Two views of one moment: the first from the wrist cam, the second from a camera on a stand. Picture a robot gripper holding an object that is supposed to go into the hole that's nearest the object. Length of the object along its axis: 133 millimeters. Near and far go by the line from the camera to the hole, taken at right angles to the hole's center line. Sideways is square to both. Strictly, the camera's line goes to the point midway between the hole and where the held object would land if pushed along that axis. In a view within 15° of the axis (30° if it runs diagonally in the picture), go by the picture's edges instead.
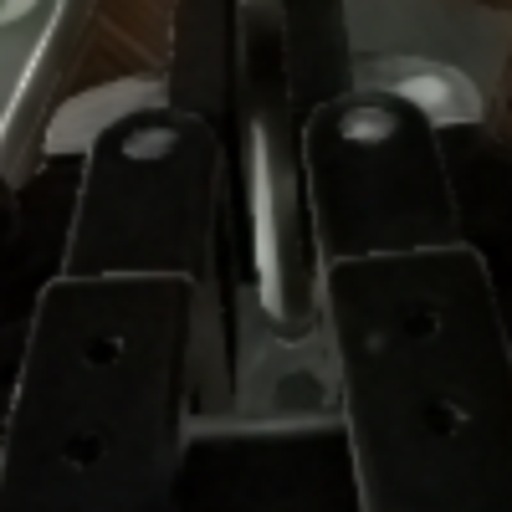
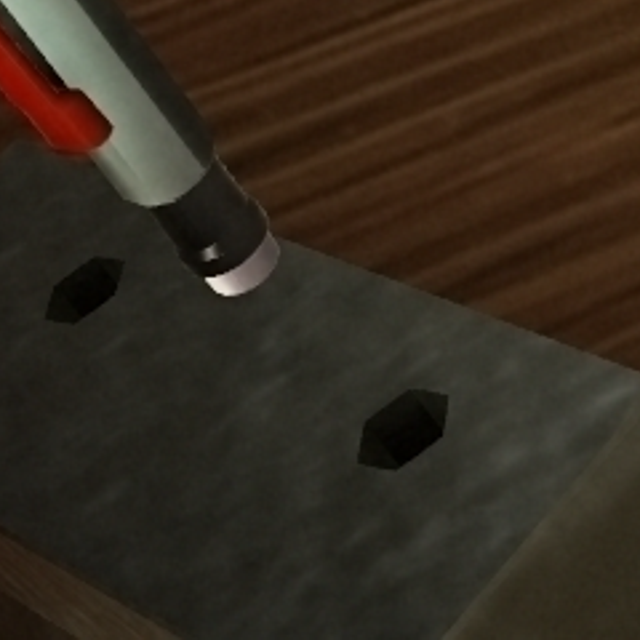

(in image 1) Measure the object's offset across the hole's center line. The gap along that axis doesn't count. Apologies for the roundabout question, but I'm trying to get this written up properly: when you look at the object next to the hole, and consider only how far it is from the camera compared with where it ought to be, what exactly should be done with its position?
Move it closer to the camera

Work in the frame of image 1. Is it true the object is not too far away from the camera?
No
